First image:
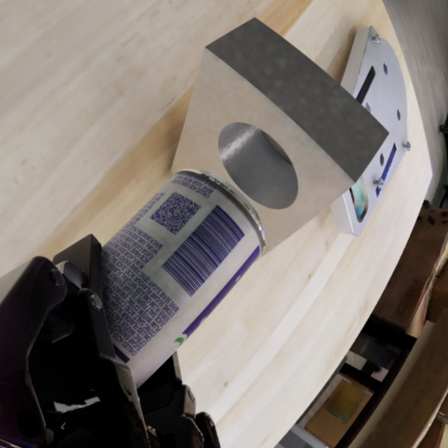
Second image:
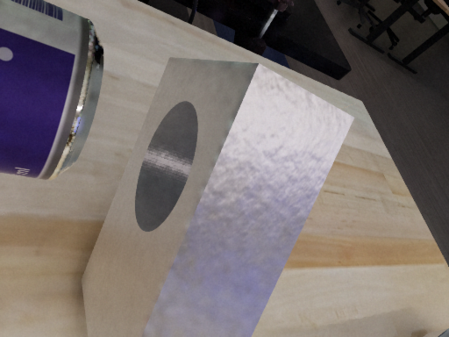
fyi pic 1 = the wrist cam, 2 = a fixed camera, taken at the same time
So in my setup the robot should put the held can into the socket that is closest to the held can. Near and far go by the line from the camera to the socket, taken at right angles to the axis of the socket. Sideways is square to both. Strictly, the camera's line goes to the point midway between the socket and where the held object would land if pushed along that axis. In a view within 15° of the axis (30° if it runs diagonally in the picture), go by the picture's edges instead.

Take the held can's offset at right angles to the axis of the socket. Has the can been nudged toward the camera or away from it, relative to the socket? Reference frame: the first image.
Toward it
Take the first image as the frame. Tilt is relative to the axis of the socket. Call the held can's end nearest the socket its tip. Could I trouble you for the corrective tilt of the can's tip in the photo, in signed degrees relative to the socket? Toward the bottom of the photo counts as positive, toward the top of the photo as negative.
+6.1°
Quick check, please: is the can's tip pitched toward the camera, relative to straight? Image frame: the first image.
Yes
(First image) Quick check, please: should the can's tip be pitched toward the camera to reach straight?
No
